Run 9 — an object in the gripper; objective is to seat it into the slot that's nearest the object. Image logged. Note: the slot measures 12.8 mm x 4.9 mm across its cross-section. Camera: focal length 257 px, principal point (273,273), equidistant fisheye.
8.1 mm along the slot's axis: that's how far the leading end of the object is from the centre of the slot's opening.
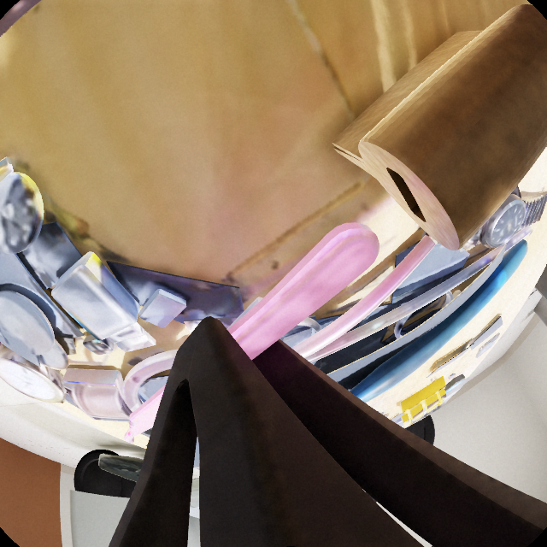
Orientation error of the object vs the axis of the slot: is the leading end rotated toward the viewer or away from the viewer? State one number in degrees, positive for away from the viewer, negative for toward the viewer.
-1
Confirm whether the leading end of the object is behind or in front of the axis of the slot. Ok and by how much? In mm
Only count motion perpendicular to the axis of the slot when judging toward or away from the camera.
Behind, 3 mm
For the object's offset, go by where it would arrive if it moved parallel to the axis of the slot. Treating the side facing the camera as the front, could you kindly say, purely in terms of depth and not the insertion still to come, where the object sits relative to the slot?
Behind it
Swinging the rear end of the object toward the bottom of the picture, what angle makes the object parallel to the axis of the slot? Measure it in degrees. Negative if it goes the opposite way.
1
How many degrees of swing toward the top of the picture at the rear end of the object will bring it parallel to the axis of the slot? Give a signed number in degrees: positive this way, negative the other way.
-1
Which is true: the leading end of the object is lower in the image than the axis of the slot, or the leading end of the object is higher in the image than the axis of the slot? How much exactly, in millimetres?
0 mm
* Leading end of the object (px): (374,231)
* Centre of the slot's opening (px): (408,196)
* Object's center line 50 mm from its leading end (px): (206,373)
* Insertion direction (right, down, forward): [0.67, -0.65, -0.35]
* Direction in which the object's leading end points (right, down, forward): [0.68, -0.64, -0.36]
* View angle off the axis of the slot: 77°
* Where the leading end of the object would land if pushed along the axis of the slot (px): (406,200)
